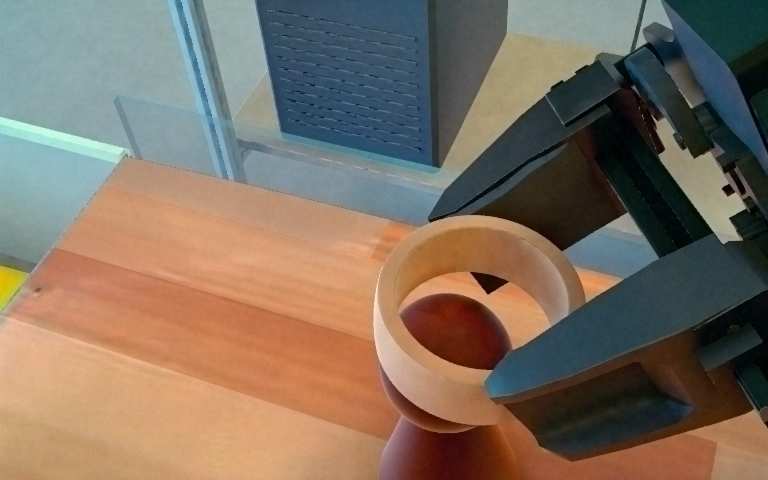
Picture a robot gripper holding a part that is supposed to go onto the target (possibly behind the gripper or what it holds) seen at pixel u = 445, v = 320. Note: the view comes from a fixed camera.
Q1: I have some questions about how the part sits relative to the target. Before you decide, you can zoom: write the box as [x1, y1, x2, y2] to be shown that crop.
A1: [350, 210, 620, 480]
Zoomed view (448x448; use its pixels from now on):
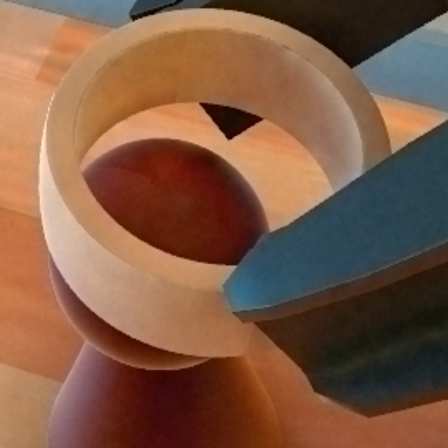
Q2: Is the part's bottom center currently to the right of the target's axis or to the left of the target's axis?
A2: Right
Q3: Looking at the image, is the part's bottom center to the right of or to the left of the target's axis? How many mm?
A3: Right, 5.8 mm
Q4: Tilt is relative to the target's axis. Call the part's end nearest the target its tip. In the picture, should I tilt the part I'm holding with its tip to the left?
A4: No
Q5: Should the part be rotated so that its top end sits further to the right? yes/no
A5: no
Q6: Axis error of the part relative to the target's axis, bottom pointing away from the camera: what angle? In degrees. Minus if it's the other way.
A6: 1
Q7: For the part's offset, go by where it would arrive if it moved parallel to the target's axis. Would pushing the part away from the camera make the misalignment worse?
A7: No
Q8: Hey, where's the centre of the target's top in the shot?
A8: (158, 183)
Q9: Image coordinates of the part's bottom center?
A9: (204, 211)
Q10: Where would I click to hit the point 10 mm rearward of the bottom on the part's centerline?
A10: (213, 165)
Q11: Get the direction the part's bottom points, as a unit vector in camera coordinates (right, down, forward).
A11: [-0.04, 0.63, 0.78]
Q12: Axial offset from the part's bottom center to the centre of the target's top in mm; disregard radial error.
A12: 3.6 mm
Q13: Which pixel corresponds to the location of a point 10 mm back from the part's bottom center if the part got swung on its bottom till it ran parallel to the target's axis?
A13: (205, 163)
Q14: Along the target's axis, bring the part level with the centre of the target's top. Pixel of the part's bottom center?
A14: (204, 227)
